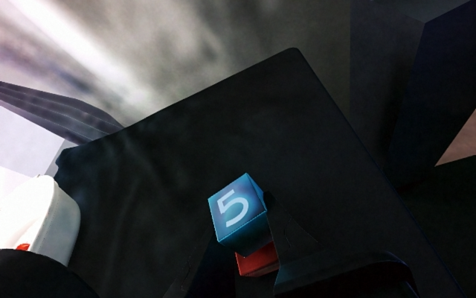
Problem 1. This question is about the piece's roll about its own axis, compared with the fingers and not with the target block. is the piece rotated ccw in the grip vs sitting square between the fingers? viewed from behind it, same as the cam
yes
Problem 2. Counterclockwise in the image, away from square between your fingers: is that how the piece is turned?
Yes
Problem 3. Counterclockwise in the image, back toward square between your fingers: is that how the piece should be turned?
No
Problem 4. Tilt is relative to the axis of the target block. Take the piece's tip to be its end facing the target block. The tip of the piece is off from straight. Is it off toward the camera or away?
toward
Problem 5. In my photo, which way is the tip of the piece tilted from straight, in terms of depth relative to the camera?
Toward the camera
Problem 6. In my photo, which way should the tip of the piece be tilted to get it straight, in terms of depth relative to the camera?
Away from the camera
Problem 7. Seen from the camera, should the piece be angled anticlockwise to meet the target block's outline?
No
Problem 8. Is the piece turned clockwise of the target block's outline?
No.
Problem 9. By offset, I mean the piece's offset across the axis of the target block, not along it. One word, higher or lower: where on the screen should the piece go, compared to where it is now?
lower
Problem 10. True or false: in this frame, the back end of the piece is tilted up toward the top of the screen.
True
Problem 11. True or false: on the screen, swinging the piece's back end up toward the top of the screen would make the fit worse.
True
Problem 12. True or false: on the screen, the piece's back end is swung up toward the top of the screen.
True
